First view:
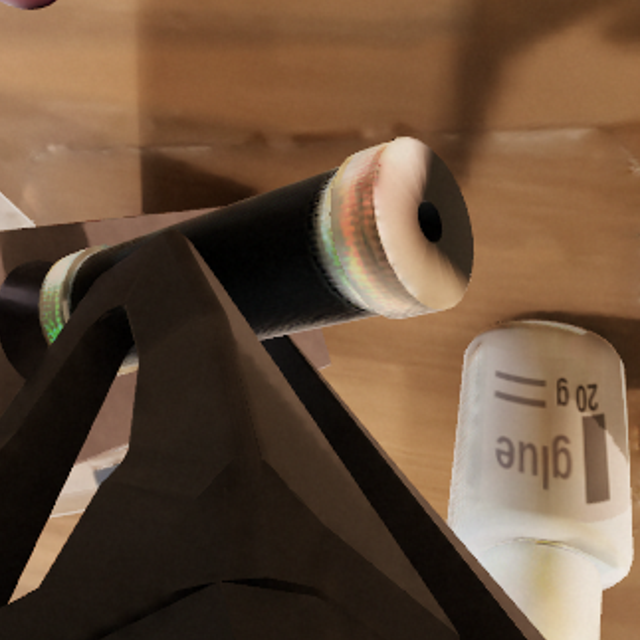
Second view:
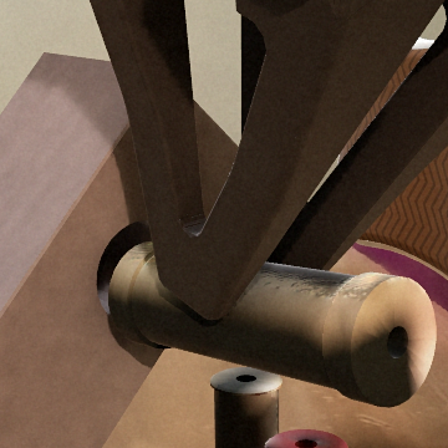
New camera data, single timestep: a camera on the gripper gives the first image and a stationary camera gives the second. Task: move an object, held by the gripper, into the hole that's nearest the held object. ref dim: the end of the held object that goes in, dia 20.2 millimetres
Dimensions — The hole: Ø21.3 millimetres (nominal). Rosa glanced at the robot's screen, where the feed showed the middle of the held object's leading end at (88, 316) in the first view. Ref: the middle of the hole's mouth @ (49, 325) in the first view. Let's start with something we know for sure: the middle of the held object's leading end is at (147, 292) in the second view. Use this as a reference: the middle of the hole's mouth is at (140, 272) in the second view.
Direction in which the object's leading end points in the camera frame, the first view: [-0.70, 0.22, 0.68]
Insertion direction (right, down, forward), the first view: [-0.75, 0.27, 0.61]
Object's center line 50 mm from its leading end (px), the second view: (339, 331)
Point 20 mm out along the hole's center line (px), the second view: (204, 295)
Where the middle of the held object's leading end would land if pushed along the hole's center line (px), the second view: (130, 285)
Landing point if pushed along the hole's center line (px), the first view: (64, 324)
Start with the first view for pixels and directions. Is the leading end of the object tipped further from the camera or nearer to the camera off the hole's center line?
Further
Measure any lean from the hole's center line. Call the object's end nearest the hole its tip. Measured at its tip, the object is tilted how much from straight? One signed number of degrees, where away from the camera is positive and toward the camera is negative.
+5°
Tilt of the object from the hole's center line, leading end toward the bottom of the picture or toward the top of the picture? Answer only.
Up
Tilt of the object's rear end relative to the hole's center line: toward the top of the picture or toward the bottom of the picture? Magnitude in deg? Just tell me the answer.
Down, 2°
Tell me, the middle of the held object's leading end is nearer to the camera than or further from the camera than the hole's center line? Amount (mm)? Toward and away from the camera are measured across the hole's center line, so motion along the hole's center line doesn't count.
Further, 3.3 mm
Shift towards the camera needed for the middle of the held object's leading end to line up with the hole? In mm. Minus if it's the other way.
+3.3
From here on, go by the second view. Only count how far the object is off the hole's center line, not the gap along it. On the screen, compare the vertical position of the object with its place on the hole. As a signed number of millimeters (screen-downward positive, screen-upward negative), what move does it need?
-3.1 mm
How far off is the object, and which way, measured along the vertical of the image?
3.1 mm toward the bottom
